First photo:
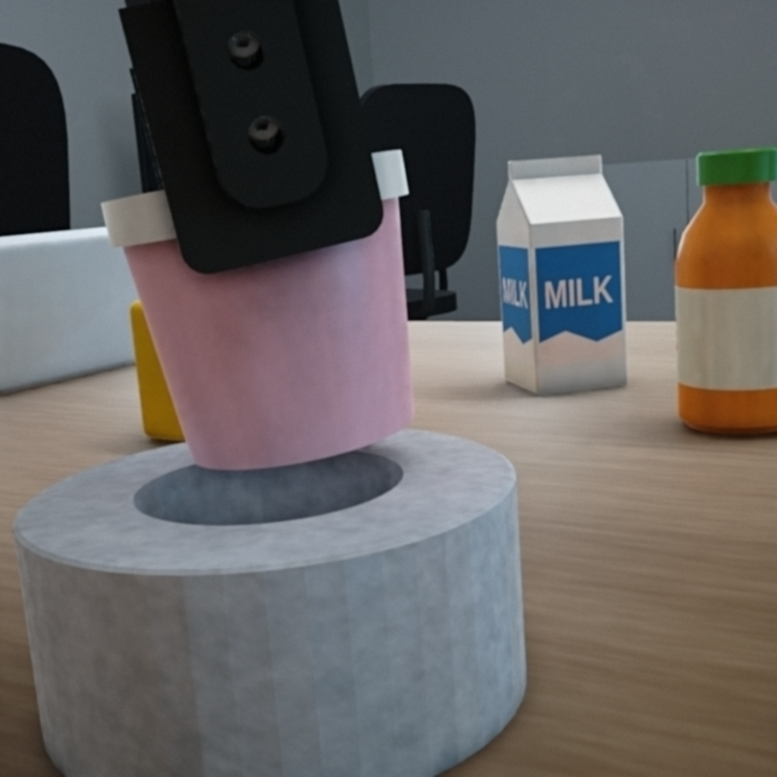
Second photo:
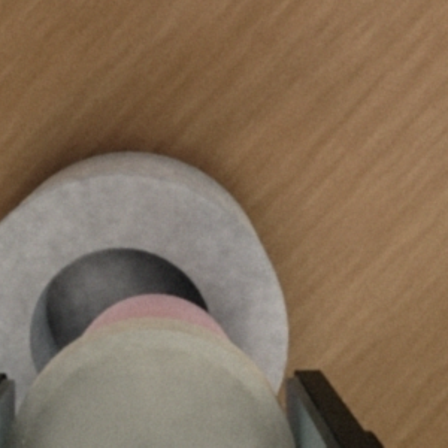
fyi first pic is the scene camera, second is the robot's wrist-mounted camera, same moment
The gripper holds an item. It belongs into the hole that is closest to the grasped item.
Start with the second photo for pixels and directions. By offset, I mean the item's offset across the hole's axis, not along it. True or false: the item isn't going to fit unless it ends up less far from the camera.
True
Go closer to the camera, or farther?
Closer.
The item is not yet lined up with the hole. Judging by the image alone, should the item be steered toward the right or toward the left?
Toward the left
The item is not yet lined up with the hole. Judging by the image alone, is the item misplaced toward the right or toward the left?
Toward the right
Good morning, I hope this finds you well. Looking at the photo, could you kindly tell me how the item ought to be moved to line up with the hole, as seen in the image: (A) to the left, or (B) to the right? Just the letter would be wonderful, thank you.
A
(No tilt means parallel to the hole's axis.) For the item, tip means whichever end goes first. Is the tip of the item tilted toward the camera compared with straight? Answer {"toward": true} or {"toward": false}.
{"toward": false}
